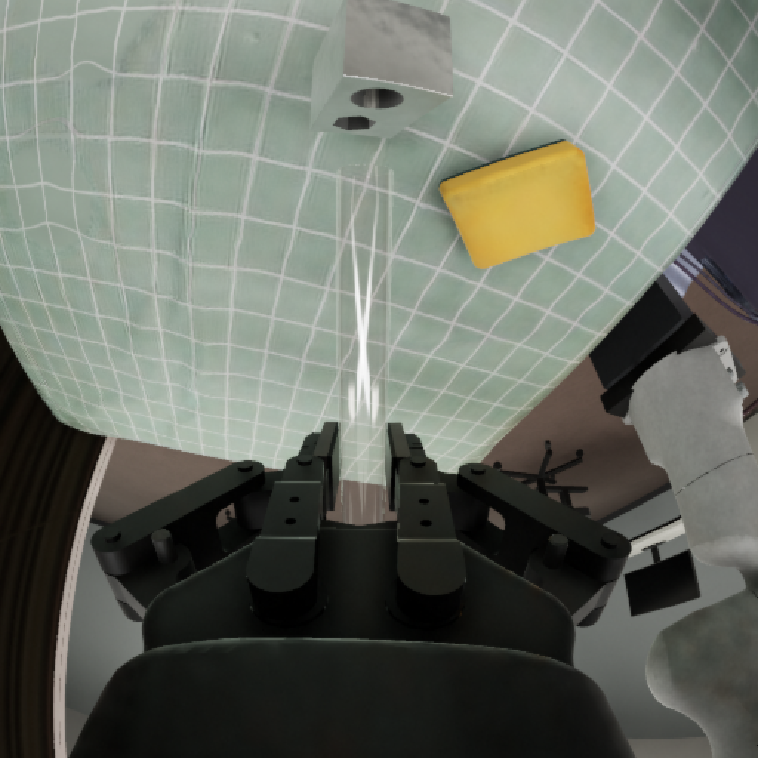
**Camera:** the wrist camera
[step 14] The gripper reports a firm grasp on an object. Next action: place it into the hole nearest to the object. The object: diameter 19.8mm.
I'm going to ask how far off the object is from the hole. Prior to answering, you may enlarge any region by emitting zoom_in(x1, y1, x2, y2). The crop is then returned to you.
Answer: zoom_in(190, 60, 550, 420)
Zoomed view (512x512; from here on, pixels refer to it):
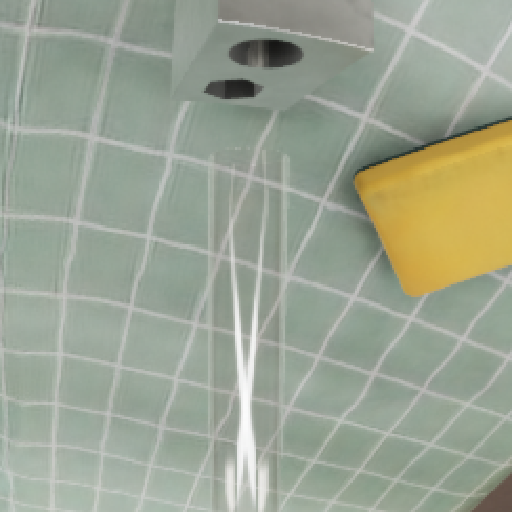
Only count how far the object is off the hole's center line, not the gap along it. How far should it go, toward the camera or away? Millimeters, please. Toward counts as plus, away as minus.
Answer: -10 mm
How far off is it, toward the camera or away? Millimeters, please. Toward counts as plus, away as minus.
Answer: +10 mm
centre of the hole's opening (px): (265, 54)
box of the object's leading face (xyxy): [209, 146, 288, 164]
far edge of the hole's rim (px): (265, 68)
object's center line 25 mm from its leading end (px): (247, 252)
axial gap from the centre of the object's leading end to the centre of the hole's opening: 34 mm
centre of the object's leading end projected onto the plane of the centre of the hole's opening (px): (250, 39)
